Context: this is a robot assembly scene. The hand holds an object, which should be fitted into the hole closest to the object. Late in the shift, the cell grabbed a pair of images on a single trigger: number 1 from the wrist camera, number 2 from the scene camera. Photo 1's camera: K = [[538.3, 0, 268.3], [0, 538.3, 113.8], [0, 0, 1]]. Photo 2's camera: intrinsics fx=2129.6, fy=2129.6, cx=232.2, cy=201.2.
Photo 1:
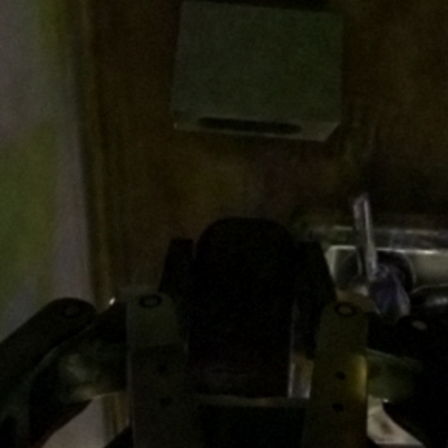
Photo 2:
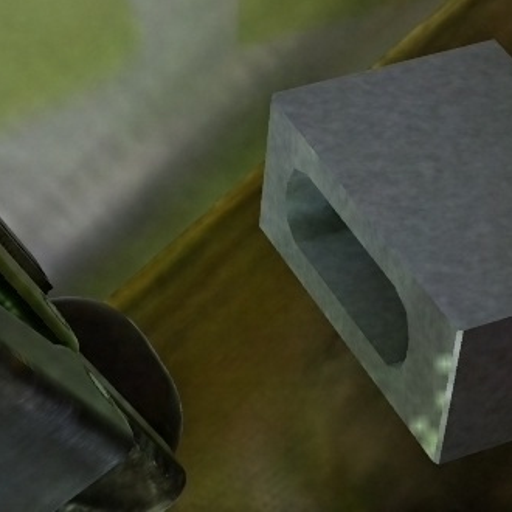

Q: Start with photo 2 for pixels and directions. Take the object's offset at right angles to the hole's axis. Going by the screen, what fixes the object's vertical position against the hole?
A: Bring it higher
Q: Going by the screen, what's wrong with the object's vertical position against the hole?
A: It's low
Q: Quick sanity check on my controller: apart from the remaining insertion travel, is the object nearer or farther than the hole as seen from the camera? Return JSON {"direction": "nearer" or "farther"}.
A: {"direction": "farther"}
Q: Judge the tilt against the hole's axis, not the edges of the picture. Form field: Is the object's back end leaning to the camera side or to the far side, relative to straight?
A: The back end leans 8° to the far side.
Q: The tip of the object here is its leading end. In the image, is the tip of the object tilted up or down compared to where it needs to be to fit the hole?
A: up
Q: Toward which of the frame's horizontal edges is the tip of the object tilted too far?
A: Toward the top edge
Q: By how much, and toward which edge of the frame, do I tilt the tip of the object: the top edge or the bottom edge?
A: 8° toward the bottom edge
